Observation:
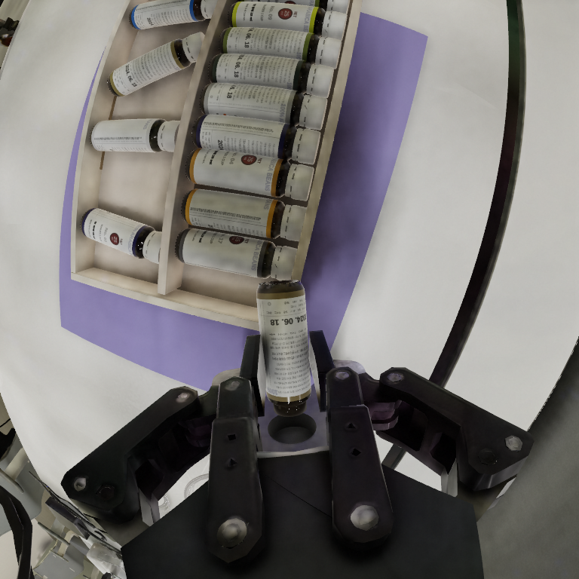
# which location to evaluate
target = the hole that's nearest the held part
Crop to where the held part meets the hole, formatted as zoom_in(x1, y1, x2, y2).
zoom_in(160, 240, 430, 510)
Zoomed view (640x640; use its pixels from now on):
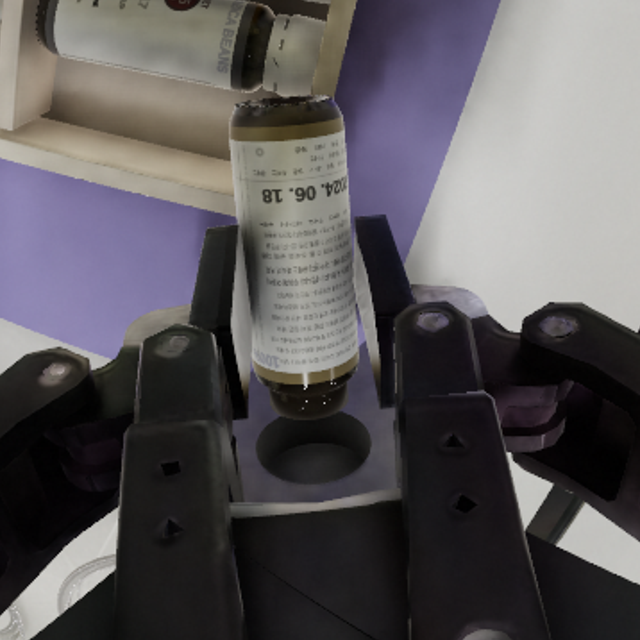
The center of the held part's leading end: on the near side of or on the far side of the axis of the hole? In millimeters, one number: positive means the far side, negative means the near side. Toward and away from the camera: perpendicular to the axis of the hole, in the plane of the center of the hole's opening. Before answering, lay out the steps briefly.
Leading end at (309, 400), hole at (313, 444)
Gap along the axis ≈ 12.7 mm
Pushed straight in, it lands at (312, 439)
Its miss has a component of 4.9 px to the far side
Scale that way ≈ 2.7 px/mm
Offset = 4.9 / 2.7 = 1.8 mm
So: 1.8
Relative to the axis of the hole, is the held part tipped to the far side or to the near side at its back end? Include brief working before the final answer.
Leading end at (309, 400)
50 mm back along its center line: (291, 194)
If it were straight, that would be at (292, 206)
The difference has a component of 15.3 px to the far side
At about 1.84 px/mm, that's 15.3 / 1.84 = 8.3 mm
Its back end leans asin(8.3 / 50) = 10° that way, so its leading end points to the near side
So: far side
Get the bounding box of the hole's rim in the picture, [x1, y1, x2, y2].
[255, 408, 371, 484]
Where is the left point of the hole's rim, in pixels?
(255, 448)
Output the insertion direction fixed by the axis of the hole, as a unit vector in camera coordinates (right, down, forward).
[0.07, 0.96, 0.27]
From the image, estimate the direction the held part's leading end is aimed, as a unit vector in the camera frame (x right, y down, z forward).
[0.08, 0.99, 0.11]
